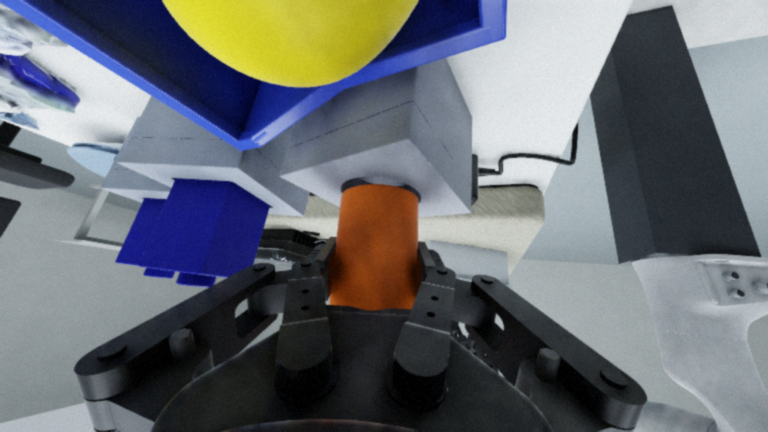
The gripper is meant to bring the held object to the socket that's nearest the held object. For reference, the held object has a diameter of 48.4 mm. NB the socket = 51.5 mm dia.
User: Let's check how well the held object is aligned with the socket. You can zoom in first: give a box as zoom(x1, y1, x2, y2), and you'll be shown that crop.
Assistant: zoom(260, 150, 490, 380)
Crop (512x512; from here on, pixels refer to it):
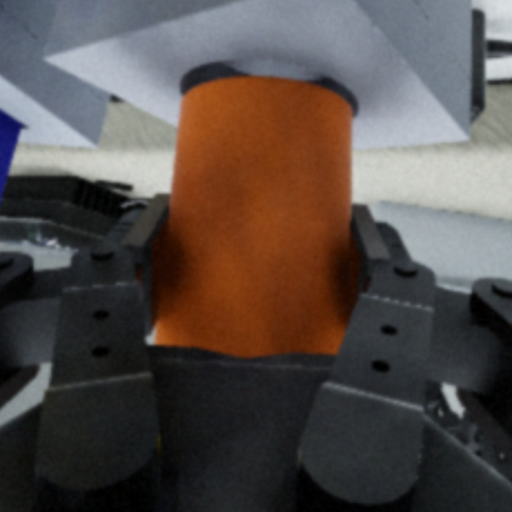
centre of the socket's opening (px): (268, 102)
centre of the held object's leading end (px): (266, 111)
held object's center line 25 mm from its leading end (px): (261, 197)
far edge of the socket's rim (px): (264, 131)
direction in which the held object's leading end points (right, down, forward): [0.05, -0.95, 0.30]
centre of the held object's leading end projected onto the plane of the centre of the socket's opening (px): (268, 95)
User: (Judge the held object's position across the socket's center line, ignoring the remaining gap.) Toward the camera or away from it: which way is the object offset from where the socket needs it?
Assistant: Toward
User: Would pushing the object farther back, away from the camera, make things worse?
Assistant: No
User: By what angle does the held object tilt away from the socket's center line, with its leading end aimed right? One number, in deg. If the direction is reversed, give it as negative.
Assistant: -4
